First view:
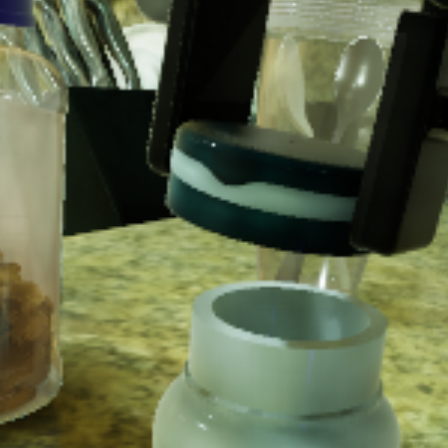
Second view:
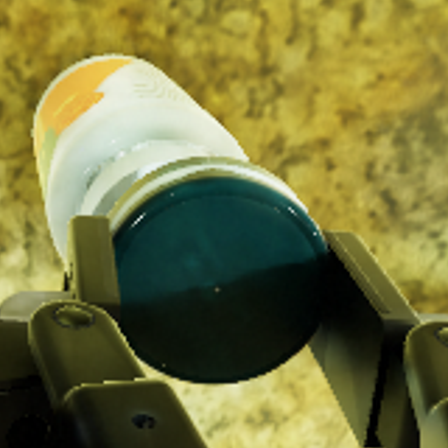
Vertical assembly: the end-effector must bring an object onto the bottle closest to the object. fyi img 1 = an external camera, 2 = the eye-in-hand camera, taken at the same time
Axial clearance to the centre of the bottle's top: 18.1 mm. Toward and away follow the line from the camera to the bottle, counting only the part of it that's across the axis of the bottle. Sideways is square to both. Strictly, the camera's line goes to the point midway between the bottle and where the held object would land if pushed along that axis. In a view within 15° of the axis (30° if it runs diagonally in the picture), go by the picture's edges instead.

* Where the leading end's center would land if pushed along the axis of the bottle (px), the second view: [185, 222]
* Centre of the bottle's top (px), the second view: [173, 246]
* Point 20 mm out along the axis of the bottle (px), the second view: [194, 285]
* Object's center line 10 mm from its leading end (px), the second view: [213, 278]
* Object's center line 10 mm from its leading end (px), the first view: [287, 167]
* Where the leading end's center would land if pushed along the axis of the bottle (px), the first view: [267, 314]
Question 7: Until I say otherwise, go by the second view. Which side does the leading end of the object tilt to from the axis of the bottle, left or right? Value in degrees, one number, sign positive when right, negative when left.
5
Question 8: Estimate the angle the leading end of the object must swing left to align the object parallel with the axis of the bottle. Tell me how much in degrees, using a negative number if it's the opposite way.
5
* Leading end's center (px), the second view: [204, 255]
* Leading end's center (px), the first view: [276, 221]
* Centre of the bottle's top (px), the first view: [291, 310]
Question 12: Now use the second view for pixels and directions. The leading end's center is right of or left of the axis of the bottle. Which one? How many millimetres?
Right, 4.5 mm
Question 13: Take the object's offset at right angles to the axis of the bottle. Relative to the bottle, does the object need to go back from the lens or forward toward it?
Back from the lens, 3.7 mm.
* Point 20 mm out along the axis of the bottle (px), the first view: [302, 210]
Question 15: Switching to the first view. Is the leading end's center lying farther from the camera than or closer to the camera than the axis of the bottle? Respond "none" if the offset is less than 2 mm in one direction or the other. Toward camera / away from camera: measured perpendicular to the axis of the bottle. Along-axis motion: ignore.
Closer
